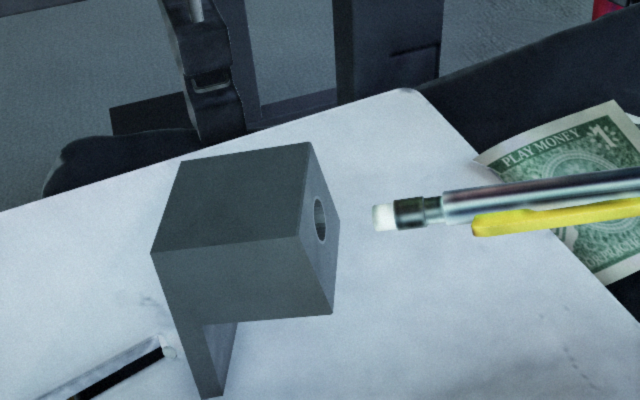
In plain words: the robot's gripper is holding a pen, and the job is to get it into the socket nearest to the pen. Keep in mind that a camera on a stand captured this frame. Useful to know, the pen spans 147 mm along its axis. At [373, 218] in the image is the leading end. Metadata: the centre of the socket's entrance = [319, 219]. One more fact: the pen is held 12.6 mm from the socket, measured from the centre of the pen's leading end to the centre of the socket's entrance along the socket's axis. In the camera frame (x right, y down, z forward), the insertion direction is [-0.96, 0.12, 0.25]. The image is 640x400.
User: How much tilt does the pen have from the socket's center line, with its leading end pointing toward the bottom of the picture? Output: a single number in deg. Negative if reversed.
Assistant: +0.6
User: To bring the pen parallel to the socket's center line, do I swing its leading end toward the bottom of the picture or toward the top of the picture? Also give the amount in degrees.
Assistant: 0.6° up
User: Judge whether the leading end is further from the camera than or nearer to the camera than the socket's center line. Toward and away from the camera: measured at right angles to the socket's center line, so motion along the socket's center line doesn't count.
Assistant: Further
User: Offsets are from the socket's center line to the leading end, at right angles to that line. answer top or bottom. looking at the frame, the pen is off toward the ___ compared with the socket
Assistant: bottom
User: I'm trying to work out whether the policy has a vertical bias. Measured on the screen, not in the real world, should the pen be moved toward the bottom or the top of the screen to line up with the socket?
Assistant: Top
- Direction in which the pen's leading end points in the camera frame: [-0.96, 0.13, 0.25]
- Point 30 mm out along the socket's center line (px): [448, 204]
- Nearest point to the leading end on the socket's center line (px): [372, 213]
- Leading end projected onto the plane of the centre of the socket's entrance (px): [322, 224]
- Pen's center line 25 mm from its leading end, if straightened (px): [483, 205]
